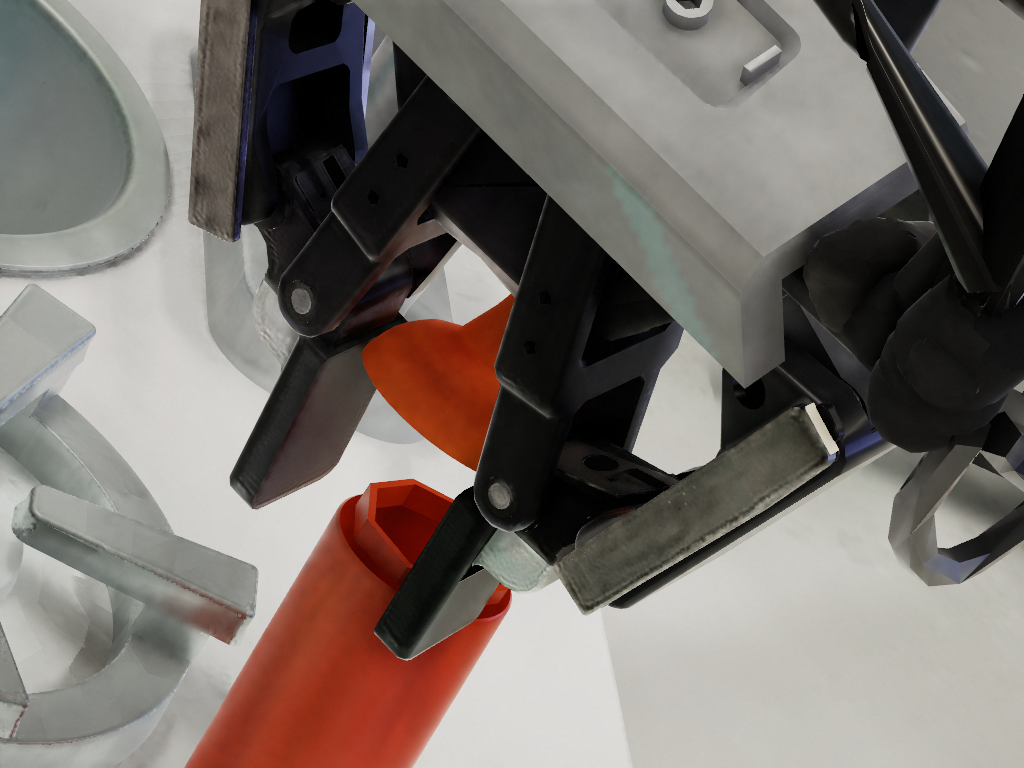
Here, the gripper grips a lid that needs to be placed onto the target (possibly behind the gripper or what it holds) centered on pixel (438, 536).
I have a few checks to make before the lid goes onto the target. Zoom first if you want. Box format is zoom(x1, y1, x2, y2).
zoom(110, 250, 600, 740)
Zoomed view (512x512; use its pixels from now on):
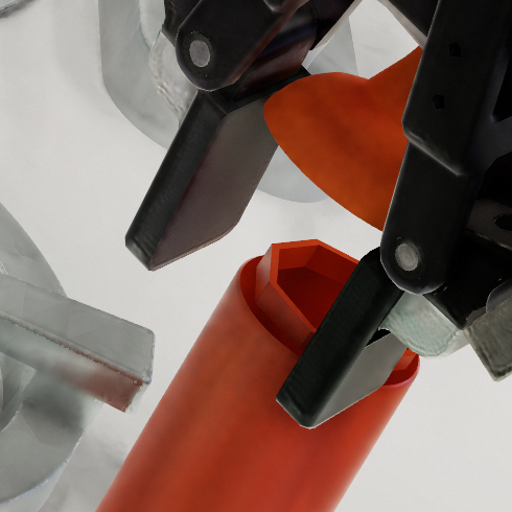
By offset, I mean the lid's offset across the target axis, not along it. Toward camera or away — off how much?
14 mm toward the camera.
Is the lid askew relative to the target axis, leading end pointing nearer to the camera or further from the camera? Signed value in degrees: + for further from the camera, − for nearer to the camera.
-9
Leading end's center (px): [352, 173]
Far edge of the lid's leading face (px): [371, 144]
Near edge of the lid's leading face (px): [331, 203]
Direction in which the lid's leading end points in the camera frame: [-0.61, 0.73, 0.30]
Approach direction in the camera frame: [-0.51, 0.73, 0.44]
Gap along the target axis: 27 mm
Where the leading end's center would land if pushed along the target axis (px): [267, 295]
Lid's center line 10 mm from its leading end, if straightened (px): [384, 126]
